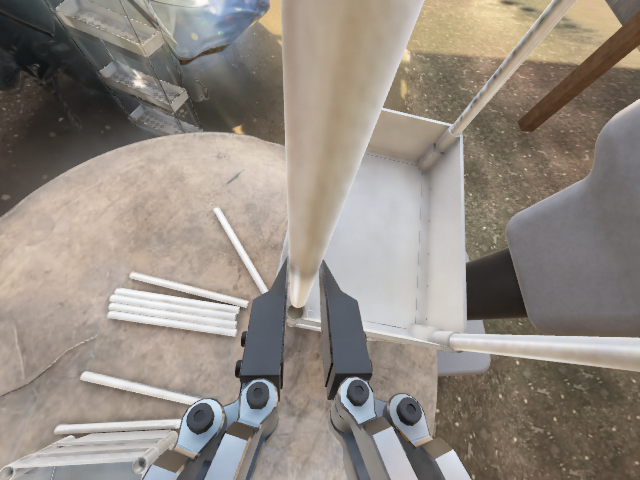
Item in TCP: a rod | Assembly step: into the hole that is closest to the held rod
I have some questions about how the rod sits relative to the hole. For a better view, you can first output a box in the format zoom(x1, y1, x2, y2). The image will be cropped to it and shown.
zoom(250, 240, 350, 340)
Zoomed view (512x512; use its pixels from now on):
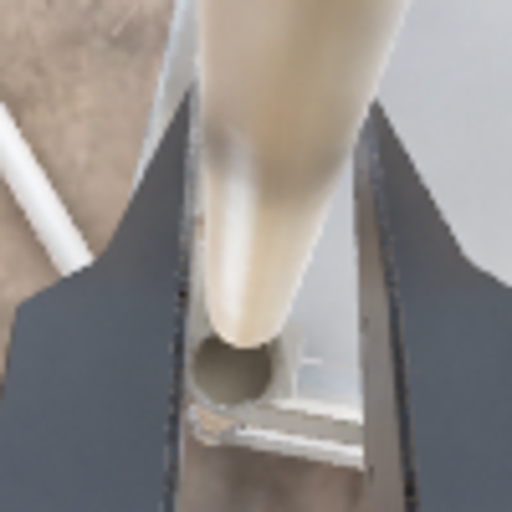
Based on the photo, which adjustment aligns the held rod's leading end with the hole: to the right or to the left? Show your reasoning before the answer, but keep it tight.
Leading end at [248, 305], hole at [234, 363]
Gap along the axis ≈ 2.1 mm
Pushed straight in, it lands at [247, 307]
Its miss has a component of 11.7 px to the right
Scale that way ≈ 5.67 px/mm
Offset = 11.7 / 5.67 = 2.1 mm
=> Left
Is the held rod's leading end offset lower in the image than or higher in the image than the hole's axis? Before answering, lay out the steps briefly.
Leading end at [248, 305], hole at [234, 363]
Gap along the axis ≈ 2.1 mm
Pushed straight in, it lands at [247, 307]
Its miss has a component of 56.6 px toward the top of the picture
Scale that way ≈ 5.82 px/mm
Offset = 56.6 / 5.82 = 9.7 mm
=> Higher
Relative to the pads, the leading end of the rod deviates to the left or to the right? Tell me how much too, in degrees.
0 degrees
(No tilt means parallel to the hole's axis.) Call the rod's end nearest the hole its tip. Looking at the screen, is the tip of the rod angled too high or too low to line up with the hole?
Too low
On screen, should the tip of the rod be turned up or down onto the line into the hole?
up
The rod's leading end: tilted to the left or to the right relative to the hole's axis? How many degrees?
1 degree right
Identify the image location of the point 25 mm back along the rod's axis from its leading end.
[251, 283]
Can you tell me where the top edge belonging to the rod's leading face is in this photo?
[249, 265]
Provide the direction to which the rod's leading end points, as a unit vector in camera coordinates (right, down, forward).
[-0.10, 0.36, 0.93]
